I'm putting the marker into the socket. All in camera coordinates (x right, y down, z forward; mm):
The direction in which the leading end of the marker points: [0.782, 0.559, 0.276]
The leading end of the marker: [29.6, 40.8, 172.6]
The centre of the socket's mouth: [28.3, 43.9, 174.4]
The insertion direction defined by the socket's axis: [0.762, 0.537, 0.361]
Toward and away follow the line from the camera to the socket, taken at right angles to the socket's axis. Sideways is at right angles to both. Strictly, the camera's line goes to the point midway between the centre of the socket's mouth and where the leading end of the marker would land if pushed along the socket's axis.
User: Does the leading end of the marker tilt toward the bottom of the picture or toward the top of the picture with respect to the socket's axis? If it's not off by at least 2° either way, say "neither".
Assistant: neither
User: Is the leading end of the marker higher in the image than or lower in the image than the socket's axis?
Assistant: higher
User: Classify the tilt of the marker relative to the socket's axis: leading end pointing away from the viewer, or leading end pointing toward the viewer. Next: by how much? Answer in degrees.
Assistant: toward, 5°
